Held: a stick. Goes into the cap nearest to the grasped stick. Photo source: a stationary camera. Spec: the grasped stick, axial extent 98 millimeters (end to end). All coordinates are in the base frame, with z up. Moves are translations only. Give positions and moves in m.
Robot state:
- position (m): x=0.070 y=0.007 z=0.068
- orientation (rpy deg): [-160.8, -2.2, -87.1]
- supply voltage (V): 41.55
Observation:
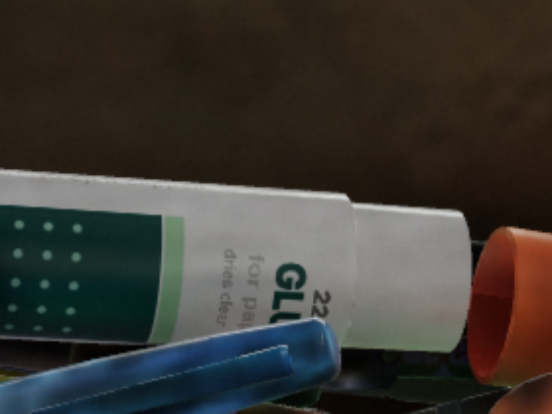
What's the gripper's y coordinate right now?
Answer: 0.007 m
